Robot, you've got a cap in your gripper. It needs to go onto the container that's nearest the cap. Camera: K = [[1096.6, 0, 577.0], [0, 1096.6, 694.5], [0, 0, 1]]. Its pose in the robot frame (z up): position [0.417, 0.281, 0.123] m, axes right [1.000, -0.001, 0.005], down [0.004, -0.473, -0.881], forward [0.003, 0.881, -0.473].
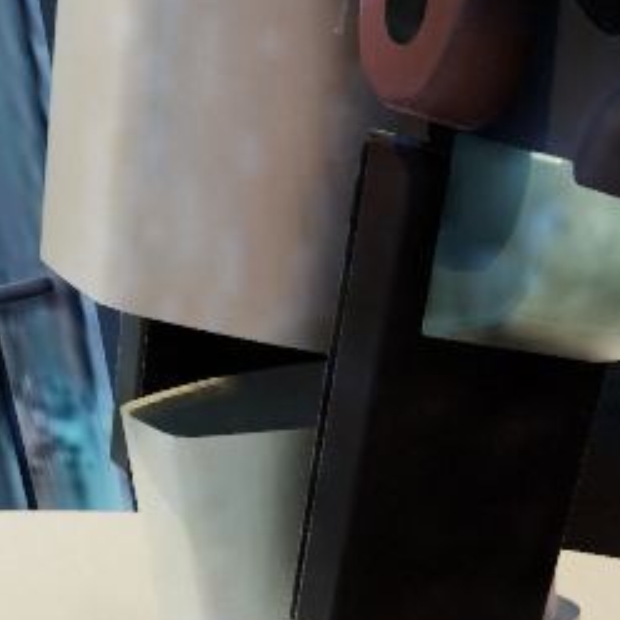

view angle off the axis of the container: 77.6°
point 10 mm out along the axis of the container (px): [342, 272]
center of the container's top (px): [352, 386]
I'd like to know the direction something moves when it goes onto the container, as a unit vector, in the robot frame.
[0.00, 0.00, -1.00]
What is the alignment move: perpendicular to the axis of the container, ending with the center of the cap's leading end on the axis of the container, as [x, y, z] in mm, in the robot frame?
[1.2, 1.6, 0.0]
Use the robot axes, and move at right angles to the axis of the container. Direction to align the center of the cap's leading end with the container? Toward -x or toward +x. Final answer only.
+x
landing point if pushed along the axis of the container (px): [337, 390]
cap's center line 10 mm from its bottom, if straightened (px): [318, 197]
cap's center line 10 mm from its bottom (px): [350, 201]
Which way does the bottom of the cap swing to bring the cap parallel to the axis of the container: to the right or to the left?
right
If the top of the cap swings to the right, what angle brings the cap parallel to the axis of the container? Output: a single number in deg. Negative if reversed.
-15.6
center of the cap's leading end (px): [330, 319]
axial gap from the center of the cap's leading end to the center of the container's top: 6.3 mm
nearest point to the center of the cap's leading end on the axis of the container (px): [346, 316]
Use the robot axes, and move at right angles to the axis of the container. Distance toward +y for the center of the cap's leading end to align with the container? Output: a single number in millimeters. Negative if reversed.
+1.6
